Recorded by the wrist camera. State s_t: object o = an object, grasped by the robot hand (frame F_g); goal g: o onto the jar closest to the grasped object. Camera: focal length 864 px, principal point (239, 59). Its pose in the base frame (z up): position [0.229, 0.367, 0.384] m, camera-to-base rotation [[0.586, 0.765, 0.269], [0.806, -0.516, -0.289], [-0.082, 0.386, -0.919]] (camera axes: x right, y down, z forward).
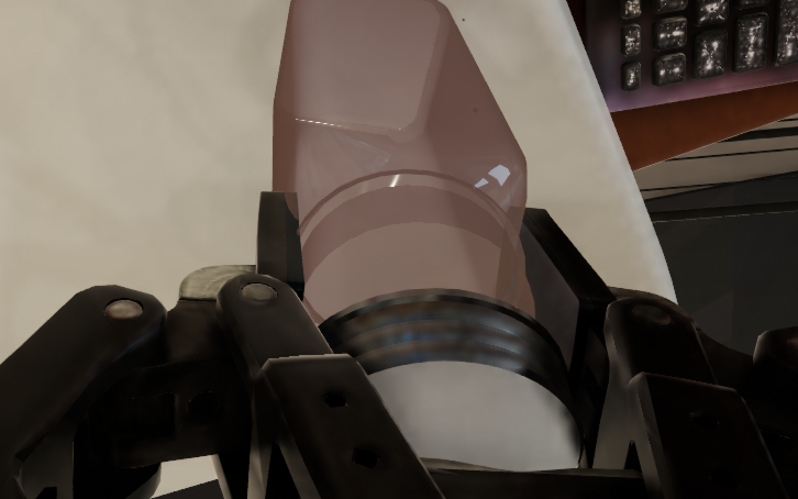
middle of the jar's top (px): (415, 322)
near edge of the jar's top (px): (399, 223)
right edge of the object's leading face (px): (567, 375)
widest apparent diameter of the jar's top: 238 px
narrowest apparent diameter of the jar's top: 189 px
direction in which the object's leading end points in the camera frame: [0.06, -0.51, 0.86]
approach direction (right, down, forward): [0.08, -0.39, 0.92]
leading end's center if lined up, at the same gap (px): (417, 336)
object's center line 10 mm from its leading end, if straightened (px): (431, 437)
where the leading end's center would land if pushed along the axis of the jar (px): (421, 373)
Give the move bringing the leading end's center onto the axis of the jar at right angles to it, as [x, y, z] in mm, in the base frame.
[-9.2, 4.5, 0.0]
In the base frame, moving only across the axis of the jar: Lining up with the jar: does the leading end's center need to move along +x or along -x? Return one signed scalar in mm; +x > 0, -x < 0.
-9
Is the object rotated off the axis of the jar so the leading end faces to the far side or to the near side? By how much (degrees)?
near side, 7.8°
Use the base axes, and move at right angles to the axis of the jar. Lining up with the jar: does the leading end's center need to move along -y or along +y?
+y
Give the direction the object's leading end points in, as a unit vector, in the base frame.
[-0.12, 0.06, -0.99]
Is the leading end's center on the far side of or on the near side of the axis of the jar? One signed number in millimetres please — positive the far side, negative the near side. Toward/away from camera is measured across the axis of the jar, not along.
10
